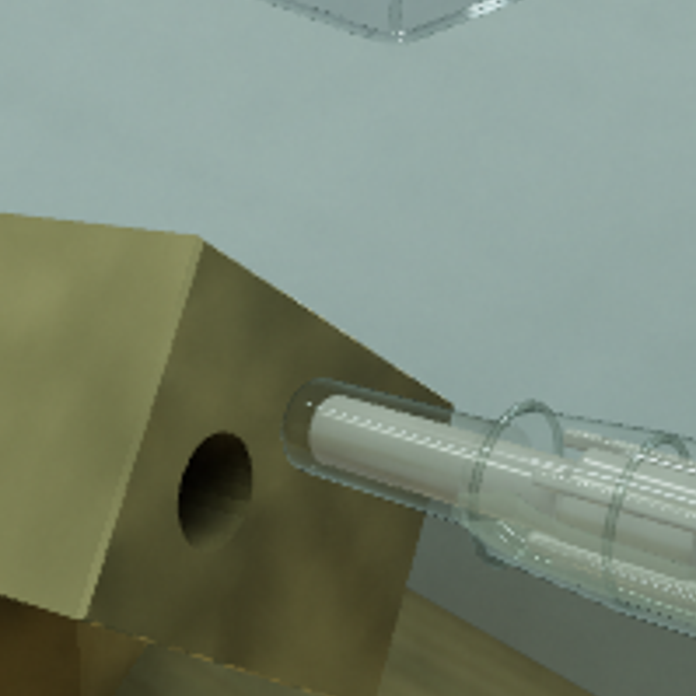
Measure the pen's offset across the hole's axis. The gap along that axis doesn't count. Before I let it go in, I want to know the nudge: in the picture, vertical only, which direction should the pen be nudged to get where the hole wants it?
Down
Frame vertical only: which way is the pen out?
Toward the top
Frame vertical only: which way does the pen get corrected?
Toward the bottom
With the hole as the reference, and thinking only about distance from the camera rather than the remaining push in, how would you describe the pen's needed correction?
Closer to the camera
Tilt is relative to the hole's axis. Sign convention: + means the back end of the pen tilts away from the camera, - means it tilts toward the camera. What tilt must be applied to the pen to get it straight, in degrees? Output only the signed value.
+2
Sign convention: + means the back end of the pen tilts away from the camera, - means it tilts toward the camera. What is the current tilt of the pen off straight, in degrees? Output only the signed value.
-2
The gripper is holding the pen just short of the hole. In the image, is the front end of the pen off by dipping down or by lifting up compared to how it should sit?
up
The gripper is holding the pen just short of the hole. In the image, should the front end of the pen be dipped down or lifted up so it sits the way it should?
down
